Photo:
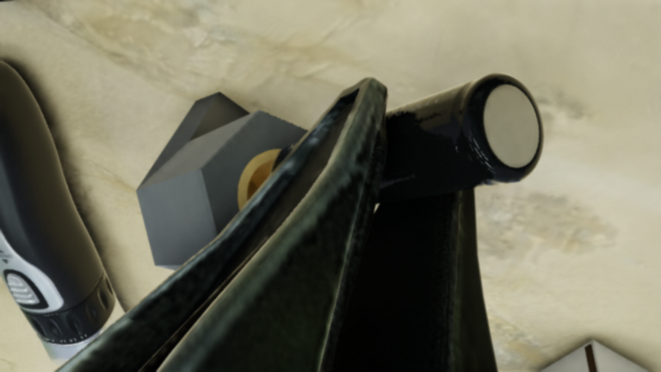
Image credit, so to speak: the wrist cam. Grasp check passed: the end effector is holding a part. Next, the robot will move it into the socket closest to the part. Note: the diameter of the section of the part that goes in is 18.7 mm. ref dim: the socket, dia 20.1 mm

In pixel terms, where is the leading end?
(298, 179)

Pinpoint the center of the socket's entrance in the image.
(282, 198)

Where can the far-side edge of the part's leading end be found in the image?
(327, 174)

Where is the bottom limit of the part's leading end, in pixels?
(305, 215)

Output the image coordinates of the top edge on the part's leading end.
(291, 144)

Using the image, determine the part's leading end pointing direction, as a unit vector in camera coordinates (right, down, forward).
[-0.57, 0.11, 0.82]

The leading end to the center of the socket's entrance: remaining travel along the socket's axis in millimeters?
1.0 mm

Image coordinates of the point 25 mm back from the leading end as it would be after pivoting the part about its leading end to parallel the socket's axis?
(358, 166)

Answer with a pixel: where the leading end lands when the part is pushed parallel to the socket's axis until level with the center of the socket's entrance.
(296, 180)

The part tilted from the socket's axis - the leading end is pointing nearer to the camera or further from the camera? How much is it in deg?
1° further

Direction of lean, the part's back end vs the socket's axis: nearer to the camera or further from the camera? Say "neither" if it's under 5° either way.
neither

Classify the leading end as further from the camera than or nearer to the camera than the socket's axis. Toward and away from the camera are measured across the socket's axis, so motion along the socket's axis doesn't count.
further

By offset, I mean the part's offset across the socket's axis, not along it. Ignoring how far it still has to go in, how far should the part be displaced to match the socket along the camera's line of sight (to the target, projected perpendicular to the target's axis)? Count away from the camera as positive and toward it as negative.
-5.1 mm

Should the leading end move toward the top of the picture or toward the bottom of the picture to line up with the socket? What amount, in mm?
3.7 mm down

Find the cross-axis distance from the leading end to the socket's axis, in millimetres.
6.3
